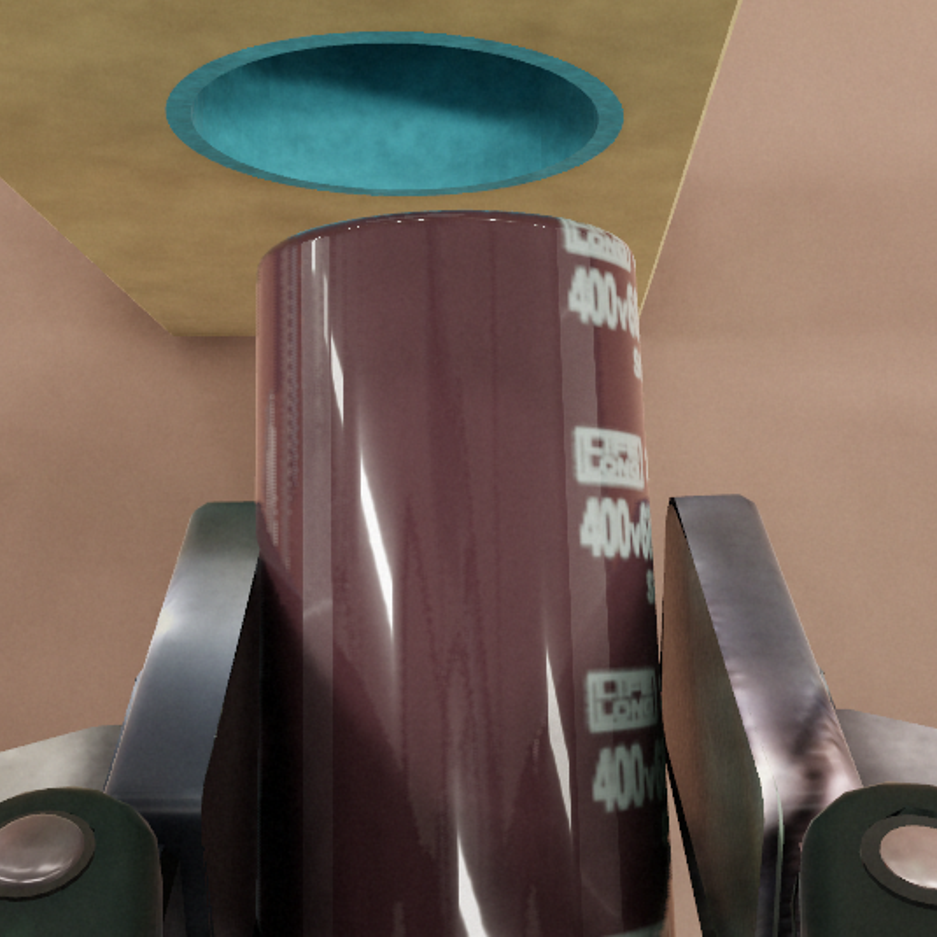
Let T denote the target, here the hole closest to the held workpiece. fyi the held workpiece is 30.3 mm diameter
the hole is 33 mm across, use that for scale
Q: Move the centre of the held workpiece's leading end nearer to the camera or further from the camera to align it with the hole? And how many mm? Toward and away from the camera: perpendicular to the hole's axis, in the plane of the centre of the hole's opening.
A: Nearer, 1.6 mm
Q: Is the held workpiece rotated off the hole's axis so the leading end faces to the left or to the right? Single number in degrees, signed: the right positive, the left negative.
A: -2
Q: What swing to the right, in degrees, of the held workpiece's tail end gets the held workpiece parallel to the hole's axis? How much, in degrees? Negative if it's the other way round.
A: -2
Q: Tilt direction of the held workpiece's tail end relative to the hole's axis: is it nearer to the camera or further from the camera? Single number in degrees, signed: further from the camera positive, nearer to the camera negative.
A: 1
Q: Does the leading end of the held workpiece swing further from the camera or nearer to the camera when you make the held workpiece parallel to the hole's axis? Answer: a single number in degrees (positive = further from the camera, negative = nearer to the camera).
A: 1
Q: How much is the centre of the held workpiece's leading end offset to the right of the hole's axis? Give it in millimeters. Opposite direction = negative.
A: 4.2
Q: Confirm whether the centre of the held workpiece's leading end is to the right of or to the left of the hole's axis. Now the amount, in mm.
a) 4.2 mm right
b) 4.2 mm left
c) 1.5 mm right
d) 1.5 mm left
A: a
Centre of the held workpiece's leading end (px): (444, 257)
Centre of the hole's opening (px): (395, 126)
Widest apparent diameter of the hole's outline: 408 px
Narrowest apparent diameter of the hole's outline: 145 px
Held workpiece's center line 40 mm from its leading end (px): (459, 780)
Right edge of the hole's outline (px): (597, 128)
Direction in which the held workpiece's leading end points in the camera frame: [-0.02, -0.97, 0.24]
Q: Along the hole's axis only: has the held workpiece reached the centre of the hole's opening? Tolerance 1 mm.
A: No
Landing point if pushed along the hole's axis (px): (445, 133)
